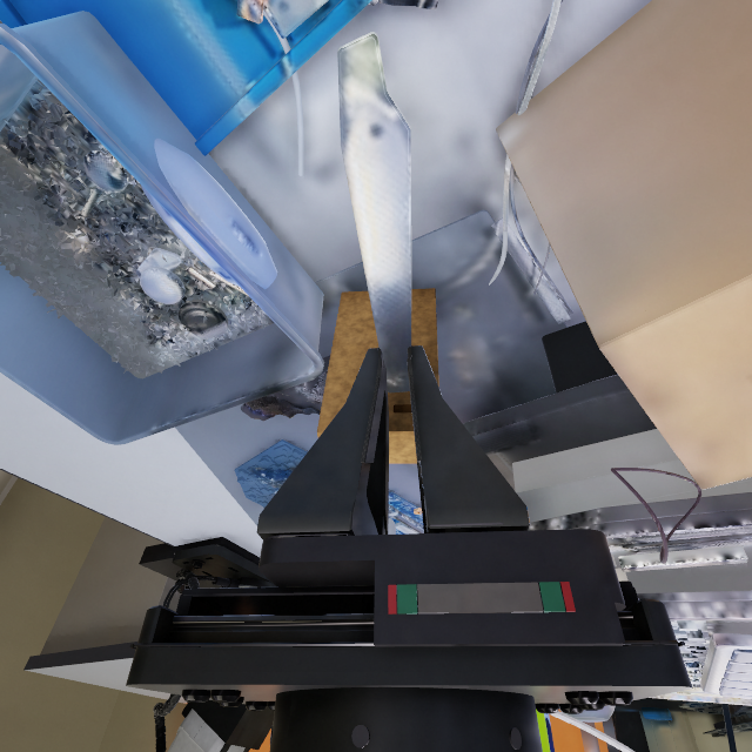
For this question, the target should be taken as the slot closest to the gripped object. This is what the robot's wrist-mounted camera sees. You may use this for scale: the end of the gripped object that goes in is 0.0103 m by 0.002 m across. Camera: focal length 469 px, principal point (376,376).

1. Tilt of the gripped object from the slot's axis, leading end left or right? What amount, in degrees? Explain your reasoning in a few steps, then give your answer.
Leading end at (399,390)
50 mm back along its center line: (391,295)
If it were straight, that would be at (389,285)
The difference has a component of 1.3 px right
At about 3.28 px/mm, that's 1.3 / 3.28 = 0.4 mm
Its back end leans asin(0.4 / 50) = 0° that way
Final answer: 0 deg
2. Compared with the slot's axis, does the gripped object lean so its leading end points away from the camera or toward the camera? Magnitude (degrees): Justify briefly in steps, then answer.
If it were straight, the gripped object would be seen about 41° from end-on
It's seen about 35° from end-on
Its back end leans 41 - 35 = 6° toward the camera, so its leading end points away from the camera
Final answer: Away, 6 deg
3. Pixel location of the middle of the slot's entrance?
(408,408)
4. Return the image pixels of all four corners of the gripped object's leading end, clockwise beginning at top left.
(387,389), (411,388), (411,392), (387,393)
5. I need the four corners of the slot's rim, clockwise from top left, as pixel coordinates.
(393,404), (423,404), (423,412), (393,413)
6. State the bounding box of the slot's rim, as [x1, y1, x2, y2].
[393, 404, 423, 413]
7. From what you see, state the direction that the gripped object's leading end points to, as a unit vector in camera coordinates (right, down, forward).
[0.09, 0.60, 0.79]
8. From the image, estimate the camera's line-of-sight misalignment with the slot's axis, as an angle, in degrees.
38 deg
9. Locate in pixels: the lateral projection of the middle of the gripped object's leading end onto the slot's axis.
(406,386)
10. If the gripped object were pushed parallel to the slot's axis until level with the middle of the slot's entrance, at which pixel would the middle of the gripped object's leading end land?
(401,412)
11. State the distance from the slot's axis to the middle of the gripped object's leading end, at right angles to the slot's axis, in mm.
3.4 mm
